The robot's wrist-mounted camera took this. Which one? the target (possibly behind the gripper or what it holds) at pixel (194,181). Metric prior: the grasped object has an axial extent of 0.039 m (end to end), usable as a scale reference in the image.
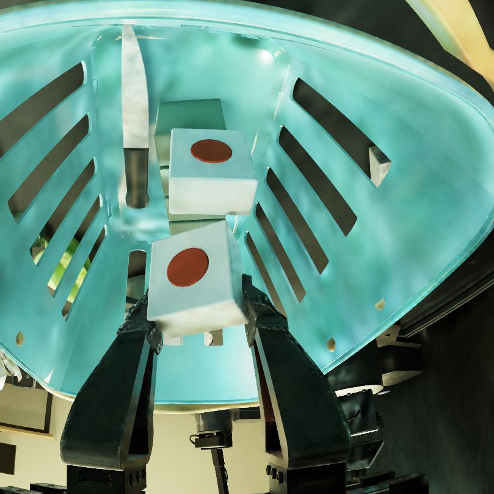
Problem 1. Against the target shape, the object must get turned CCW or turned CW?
CW
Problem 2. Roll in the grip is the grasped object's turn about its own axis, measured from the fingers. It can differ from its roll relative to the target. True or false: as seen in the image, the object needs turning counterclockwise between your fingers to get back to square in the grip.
False
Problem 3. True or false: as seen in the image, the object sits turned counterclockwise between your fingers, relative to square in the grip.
True
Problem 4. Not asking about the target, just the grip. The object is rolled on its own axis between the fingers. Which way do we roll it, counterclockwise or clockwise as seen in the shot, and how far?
Clockwise, 19°
